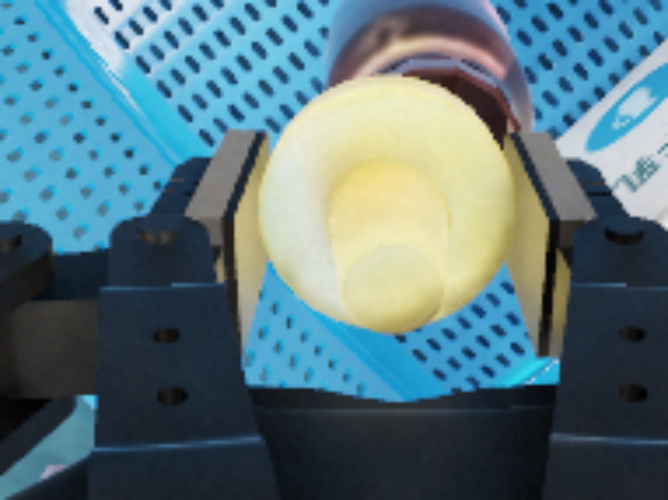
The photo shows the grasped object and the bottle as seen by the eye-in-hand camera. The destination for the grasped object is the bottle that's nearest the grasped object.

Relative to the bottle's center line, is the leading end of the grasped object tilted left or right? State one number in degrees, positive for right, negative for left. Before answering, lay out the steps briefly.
Leading end at (386, 190)
30 mm back along its center line: (390, 250)
If it were straight, that would be at (385, 258)
The difference has a component of 5.6 px right
At about 7.37 px/mm, that's 5.6 / 7.37 = 0.8 mm
Its rear end leans asin(0.8 / 30) = 2° that way, so its leading end points left
Answer: -2
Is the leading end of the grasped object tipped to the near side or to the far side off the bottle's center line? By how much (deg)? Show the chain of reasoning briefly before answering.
Leading end at (386, 190)
30 mm back along its center line: (390, 250)
If it were straight, that would be at (385, 258)
The difference has a component of 7.5 px to the near side
At about 6.61 px/mm, that's 7.5 / 6.61 = 1.1 mm
Its rear end leans asin(1.1 / 30) = 2° that way, so its leading end points to the far side
Answer: Far side, 2°
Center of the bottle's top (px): (436, 150)
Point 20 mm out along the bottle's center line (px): (442, 181)
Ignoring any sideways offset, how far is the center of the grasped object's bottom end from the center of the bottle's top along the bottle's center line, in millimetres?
Hard to tell at this size: probably 10 to 28 mm. A closer look would settle it.
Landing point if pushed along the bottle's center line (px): (387, 152)
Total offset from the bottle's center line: 9.6 mm
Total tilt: 3°
